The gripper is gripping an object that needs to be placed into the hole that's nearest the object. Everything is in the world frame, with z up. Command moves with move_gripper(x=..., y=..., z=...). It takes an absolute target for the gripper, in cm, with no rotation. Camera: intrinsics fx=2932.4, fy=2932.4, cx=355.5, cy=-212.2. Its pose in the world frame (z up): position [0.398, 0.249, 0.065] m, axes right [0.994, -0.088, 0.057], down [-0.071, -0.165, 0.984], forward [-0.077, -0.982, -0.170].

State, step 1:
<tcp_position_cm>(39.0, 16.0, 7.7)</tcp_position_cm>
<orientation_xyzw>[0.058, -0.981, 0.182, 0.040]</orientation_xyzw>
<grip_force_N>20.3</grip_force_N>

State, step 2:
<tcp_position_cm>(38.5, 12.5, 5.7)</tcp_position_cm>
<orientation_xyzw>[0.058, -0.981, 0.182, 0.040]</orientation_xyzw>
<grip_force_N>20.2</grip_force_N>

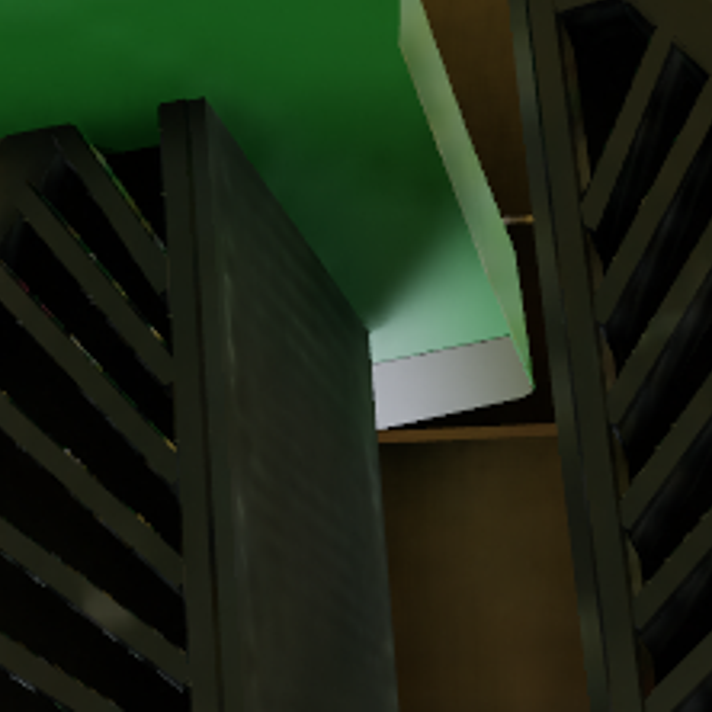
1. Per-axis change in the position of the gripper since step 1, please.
(-0.5, -3.5, -2.0)
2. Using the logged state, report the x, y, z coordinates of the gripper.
(38.5, 12.5, 5.7)
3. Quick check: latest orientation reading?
[0.058, -0.981, 0.182, 0.040]
